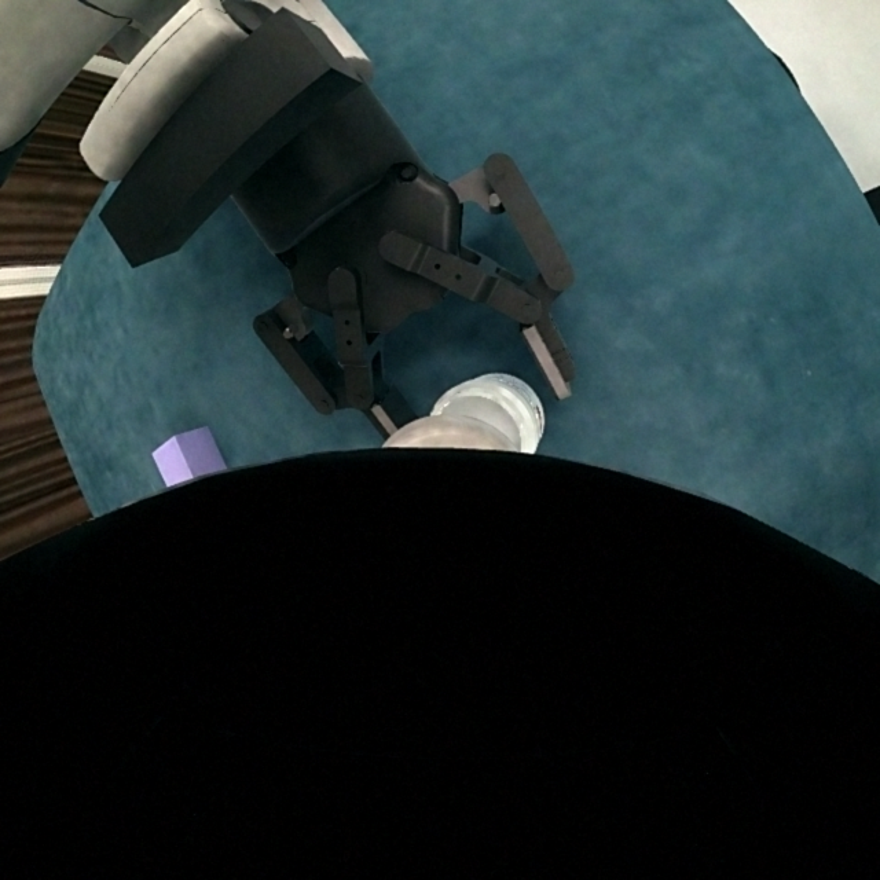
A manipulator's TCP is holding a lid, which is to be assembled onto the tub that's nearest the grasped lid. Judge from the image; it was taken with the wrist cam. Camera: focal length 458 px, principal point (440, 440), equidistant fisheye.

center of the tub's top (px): (474, 442)
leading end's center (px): (448, 491)
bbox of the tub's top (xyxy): [425, 391, 525, 491]
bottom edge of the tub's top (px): (472, 491)
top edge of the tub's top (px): (474, 390)
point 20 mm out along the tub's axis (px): (459, 456)
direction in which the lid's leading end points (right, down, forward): [0.02, -0.32, 0.95]
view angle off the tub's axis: 21.8°
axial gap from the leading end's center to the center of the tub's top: 39.7 mm
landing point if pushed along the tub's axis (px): (478, 457)
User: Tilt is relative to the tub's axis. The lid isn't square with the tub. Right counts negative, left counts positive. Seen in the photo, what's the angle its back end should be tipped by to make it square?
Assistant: 18.7°
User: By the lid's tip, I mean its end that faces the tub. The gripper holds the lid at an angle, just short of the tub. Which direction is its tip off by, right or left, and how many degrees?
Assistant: Left, 18.7 degrees
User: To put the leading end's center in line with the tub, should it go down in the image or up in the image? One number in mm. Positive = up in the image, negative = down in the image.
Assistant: 6.4
